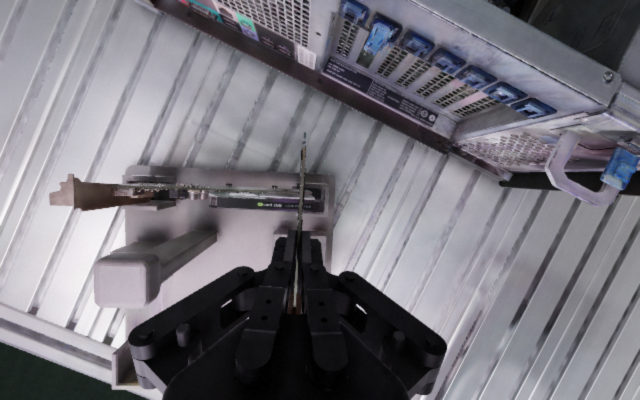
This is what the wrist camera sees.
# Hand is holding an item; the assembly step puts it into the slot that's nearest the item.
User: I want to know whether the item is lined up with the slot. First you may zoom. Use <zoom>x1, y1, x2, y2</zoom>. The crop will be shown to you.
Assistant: <zoom>150, 110, 400, 360</zoom>
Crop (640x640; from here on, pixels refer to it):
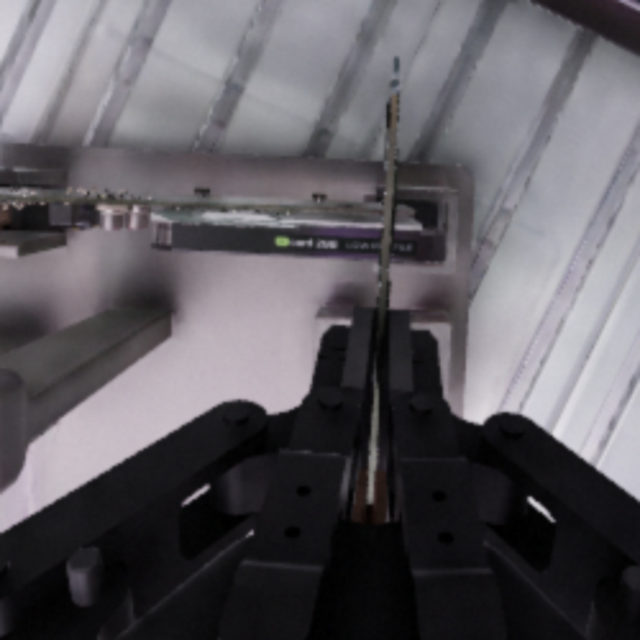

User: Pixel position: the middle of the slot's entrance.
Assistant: (369, 506)

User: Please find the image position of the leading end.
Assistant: (372, 459)

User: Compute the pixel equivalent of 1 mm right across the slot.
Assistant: 3.0

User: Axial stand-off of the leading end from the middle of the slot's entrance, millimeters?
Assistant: 23.6 mm

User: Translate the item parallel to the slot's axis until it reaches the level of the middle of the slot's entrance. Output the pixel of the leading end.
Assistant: (368, 519)

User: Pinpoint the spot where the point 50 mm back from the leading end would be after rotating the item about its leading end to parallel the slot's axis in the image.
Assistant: (379, 319)

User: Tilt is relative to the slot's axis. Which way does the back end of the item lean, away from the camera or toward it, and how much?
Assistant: Toward the camera, 18 degrees.

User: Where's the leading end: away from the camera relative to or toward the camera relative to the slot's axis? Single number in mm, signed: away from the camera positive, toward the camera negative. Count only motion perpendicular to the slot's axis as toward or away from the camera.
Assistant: -6.0

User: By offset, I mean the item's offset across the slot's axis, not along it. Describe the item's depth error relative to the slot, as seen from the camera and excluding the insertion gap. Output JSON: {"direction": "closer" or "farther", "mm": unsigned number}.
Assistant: {"direction": "closer", "mm": 6.0}
